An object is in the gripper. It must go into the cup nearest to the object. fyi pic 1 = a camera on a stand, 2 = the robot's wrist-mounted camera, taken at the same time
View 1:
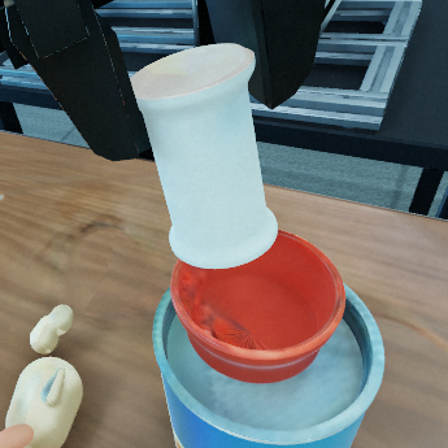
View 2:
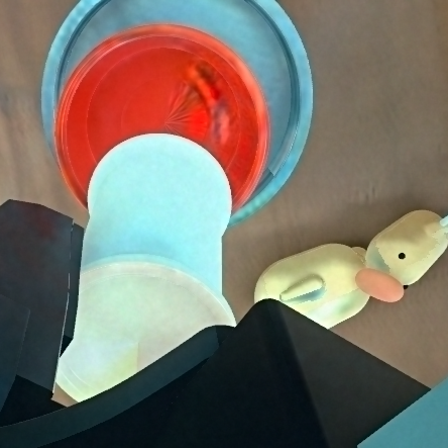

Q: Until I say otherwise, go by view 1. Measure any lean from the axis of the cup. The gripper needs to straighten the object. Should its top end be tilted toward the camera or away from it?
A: toward

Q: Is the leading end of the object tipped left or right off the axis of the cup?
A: right

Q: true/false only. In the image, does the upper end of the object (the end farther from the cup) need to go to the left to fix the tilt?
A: false

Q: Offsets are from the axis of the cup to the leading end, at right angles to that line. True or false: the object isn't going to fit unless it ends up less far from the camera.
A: True

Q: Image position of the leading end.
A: (222, 234)

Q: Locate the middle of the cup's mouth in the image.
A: (252, 282)

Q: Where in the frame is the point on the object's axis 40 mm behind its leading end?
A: (194, 105)

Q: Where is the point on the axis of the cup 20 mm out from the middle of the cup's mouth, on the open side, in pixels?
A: (255, 235)

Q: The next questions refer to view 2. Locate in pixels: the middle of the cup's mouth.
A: (161, 140)

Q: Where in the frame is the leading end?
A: (159, 201)

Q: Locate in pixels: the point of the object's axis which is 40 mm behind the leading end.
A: (142, 313)

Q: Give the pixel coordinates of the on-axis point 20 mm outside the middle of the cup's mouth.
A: (159, 157)

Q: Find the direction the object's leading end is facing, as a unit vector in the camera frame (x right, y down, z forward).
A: [0.07, -0.55, 0.83]

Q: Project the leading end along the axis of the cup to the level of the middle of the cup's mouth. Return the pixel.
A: (161, 184)

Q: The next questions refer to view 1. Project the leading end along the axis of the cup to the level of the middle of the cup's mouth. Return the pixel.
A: (222, 267)

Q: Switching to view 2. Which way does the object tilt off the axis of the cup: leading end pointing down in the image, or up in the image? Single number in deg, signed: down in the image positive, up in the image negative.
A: -11
